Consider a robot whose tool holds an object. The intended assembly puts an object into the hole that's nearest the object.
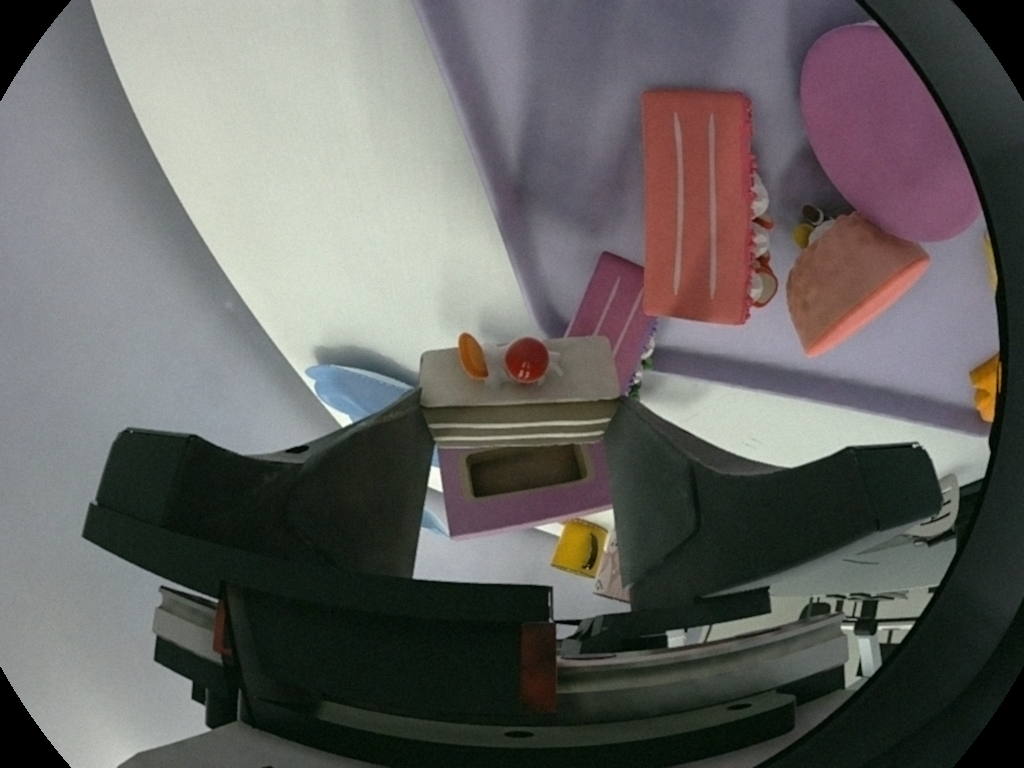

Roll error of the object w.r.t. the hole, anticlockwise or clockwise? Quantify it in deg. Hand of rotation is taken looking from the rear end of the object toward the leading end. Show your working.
Across its leading end, its midline runs from x=435, y=421 to x=595, y=413
Matched to the hole, that would run from x=436, y=431 to x=593, y=404
So it's rolled about 8° clockwise
Answer: clockwise, 8°
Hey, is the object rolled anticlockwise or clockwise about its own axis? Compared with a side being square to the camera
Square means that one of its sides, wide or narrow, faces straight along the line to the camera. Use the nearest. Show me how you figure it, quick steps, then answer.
Across its leading end, its midline runs from x=435, y=421 to x=595, y=413
Square to the camera, that would run from x=436, y=414 to x=596, y=420
So it's rolled about 6° anticlockwise
Answer: anticlockwise
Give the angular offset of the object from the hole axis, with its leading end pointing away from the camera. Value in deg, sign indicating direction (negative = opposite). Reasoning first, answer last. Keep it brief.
If it were straight, the object would be seen about 23° from end-on
It's seen about 26° from end-on
Its rear end leans 26 - 23 = 3° further from the camera, so its leading end points nearer to the camera
Answer: -3
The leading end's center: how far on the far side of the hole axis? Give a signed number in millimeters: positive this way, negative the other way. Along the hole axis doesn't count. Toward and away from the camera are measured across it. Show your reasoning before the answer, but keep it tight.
Leading end at x=516, y=417, hole at x=526, y=466
Gap along the axis ≈ 75.4 mm
Pushed straight in, it lands at x=517, y=468
Its miss has a component of 2.6 px nearer to the camera
Scale that way ≈ 1.68 px/mm
Offset = 2.6 / 1.68 = 1.5 mm
Answer: -1.5
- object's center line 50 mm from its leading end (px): x=519, y=342
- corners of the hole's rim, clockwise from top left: x=464, y=453, x=576, y=431, x=588, y=477, x=472, y=501
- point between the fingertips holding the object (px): x=520, y=382
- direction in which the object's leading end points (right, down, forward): [-0.01, 0.51, 0.86]
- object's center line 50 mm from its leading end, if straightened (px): x=514, y=350
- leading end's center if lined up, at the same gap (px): x=528, y=414
